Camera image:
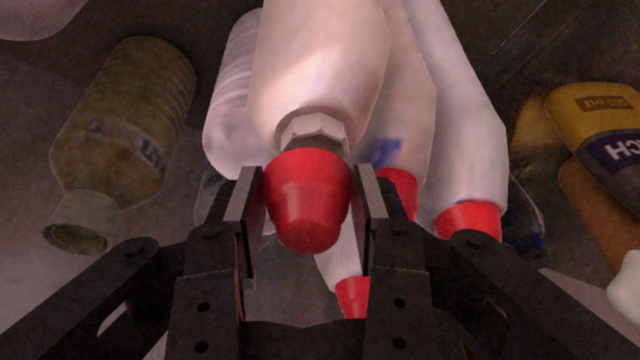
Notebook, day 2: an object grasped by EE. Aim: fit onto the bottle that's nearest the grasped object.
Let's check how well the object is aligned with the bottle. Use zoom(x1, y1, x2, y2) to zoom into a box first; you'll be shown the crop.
zoom(230, 100, 410, 280)
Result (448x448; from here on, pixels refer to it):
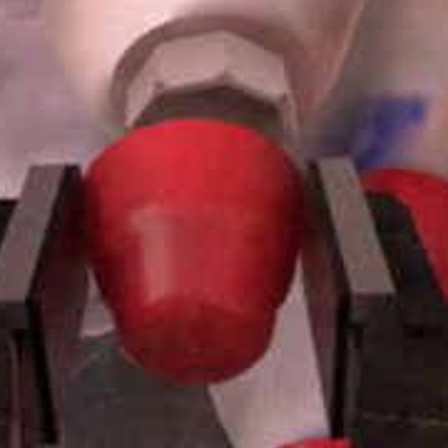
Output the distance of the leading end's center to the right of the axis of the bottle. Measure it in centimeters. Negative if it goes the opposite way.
-0.33
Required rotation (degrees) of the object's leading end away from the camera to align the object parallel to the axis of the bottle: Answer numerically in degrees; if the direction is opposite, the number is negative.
-5
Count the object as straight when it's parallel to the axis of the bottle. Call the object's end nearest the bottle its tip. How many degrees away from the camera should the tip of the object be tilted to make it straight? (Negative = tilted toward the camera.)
-5°
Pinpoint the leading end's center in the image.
(193, 203)
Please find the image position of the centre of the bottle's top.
(213, 142)
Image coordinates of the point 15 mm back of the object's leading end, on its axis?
(194, 275)
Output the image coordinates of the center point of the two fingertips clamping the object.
(194, 237)
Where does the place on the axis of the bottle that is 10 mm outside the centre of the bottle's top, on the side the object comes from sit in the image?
(214, 187)
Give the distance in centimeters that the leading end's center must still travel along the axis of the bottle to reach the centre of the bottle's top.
1.34 cm
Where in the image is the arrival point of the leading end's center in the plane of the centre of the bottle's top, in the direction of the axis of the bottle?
(193, 142)
